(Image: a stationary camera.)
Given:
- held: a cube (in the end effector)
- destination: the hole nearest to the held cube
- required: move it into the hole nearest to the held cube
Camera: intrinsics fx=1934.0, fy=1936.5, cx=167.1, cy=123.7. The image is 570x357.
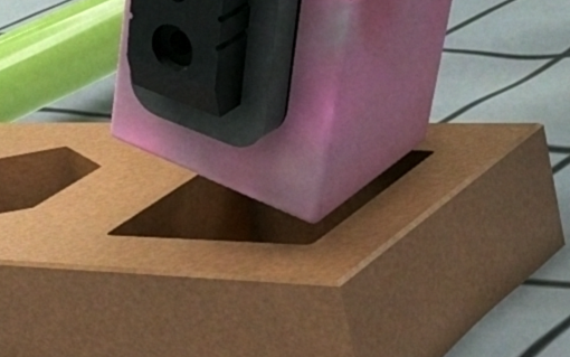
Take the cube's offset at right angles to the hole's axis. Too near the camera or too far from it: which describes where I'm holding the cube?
Too near the camera.
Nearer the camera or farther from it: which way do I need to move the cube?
Farther from it.
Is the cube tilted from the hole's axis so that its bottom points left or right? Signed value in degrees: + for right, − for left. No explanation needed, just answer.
-18.0
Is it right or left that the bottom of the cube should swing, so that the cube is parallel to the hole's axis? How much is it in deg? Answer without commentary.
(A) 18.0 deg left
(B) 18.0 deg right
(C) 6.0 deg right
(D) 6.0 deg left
B
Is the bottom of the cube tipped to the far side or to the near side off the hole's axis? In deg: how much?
13.3 deg to the far side
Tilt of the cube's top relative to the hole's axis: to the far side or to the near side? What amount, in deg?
13.3 deg to the near side
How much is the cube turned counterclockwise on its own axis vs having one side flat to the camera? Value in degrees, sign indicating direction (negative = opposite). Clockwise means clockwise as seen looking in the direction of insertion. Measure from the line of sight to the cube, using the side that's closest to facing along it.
-28.1
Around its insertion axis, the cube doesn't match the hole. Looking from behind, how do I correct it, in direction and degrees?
Clockwise by 1.6°
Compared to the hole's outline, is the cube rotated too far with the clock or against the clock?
against
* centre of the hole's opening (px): (271, 192)
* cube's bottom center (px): (269, 139)
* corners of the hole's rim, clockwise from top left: (103, 235), (238, 147), (438, 150), (311, 245)
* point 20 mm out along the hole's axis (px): (243, 65)
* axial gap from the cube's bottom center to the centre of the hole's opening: 8.4 mm
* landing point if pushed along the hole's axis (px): (281, 192)
